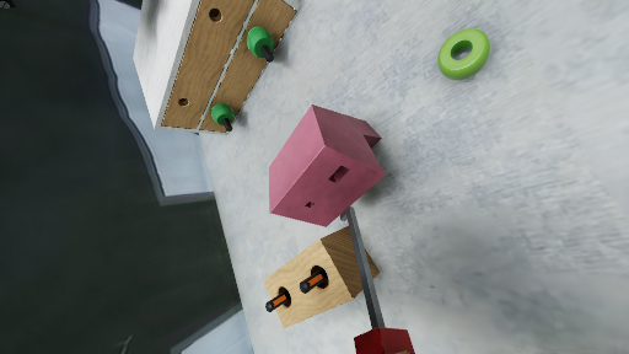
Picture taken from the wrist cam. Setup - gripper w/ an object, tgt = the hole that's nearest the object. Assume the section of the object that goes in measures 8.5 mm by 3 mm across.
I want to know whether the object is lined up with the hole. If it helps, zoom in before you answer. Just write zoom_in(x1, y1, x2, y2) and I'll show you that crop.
zoom_in(270, 130, 410, 270)
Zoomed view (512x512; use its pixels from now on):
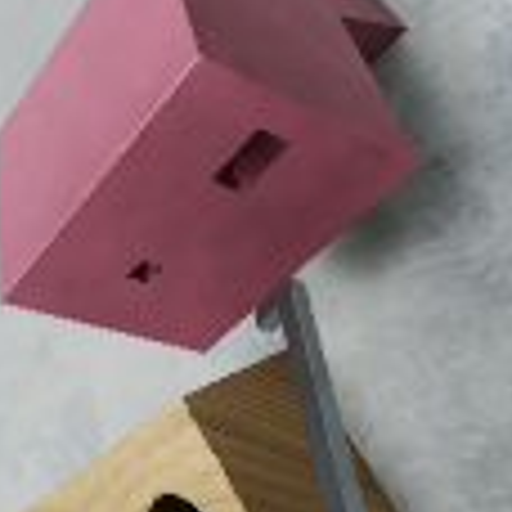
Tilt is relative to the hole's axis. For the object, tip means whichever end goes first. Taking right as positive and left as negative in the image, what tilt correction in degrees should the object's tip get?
-4°
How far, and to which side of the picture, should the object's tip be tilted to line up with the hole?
4° to the left
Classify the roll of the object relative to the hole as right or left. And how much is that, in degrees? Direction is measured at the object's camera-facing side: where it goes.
Hard to tell from this view: somewhere between 10 degrees left and 18 degrees right. I'd look again from closer, or from another side.
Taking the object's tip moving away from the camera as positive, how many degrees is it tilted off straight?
5°
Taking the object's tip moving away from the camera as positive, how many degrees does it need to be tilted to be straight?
-5°
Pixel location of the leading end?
[278, 296]
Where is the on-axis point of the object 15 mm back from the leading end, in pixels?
[300, 394]
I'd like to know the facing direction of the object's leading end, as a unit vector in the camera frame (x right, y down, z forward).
[-0.07, -0.66, 0.75]
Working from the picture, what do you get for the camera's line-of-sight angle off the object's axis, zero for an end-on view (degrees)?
52 degrees
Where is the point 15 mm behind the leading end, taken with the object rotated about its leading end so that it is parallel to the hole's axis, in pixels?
[311, 397]
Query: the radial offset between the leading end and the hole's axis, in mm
2 mm
